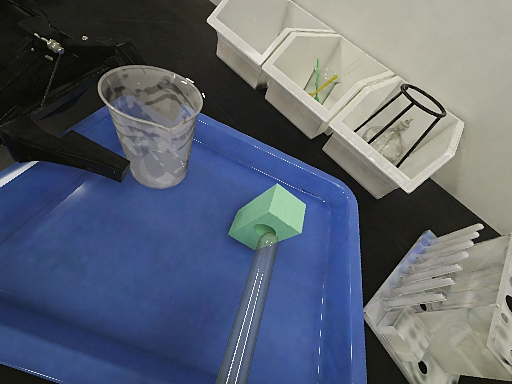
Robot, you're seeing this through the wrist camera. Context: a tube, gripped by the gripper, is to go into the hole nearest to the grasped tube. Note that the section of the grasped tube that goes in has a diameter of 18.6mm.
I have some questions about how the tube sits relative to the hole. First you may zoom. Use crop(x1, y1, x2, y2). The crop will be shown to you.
crop(210, 210, 320, 320)
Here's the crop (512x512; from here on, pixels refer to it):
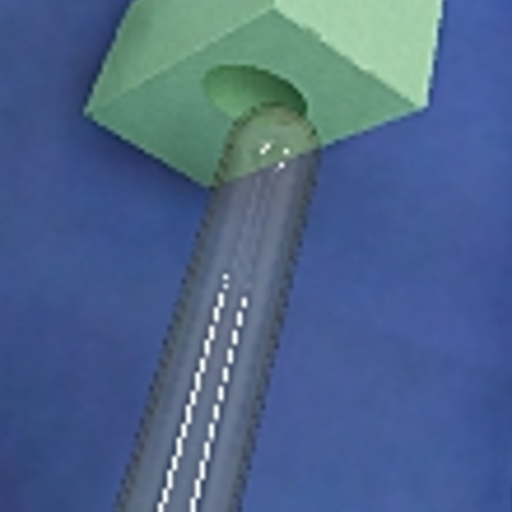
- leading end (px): (283, 111)
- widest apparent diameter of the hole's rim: 109 px
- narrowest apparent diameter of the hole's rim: 54 px
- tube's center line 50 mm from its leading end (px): (215, 364)
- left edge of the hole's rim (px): (201, 80)
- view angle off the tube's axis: 61°
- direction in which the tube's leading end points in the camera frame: [0.27, -0.73, 0.63]
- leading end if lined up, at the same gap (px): (252, 101)
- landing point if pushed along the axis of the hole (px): (284, 106)
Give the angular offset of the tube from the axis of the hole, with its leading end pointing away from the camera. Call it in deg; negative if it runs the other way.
0
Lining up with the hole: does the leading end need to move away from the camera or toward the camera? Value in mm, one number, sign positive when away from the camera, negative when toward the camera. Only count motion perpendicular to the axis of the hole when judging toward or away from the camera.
-0.4
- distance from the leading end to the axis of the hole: 6.6 mm
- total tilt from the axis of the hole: 0°
